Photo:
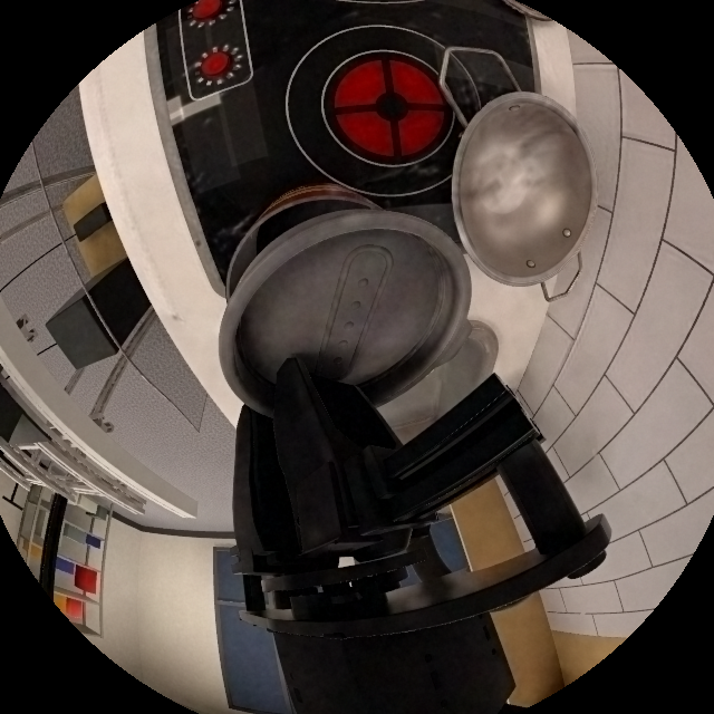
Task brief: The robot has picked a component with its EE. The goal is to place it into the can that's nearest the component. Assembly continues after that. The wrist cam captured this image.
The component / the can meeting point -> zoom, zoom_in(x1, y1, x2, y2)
zoom_in(190, 150, 540, 500)
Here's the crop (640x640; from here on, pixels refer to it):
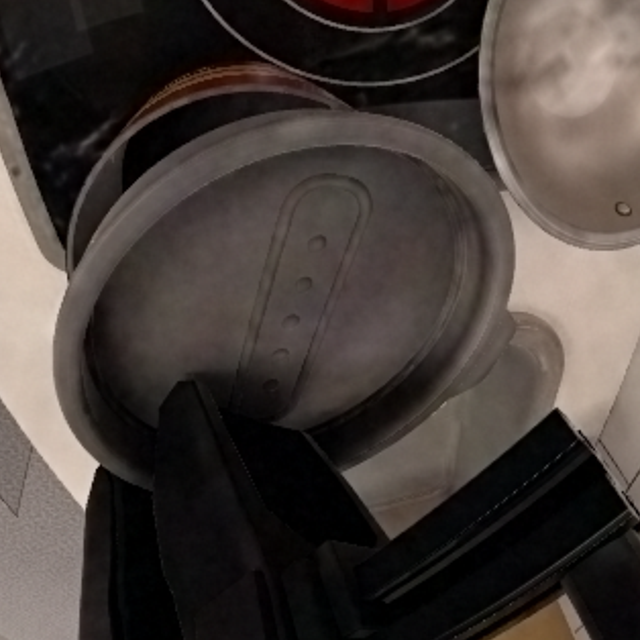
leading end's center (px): (287, 315)
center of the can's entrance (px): (253, 274)
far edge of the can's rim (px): (282, 401)
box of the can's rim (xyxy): [72, 91, 426, 404]
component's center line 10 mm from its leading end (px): (312, 362)
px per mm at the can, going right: 5.8
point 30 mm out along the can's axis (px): (273, 391)
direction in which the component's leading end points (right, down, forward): [-0.36, -0.70, 0.61]
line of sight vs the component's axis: 44.5 degrees
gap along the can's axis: 15.6 mm
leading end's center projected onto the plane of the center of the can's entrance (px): (274, 265)
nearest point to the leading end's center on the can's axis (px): (261, 325)
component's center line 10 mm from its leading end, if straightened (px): (298, 358)
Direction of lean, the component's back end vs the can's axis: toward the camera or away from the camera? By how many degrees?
away, 8.1 degrees
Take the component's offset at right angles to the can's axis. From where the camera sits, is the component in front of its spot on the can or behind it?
in front
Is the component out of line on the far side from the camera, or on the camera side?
On the camera side, 0.8 mm.
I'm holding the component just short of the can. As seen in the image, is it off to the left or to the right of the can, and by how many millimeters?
To the right, 4.0 mm
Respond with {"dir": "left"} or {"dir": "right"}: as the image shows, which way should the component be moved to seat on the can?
{"dir": "left"}
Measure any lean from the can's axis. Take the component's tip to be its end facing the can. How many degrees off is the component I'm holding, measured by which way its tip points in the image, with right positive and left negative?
-10.4°
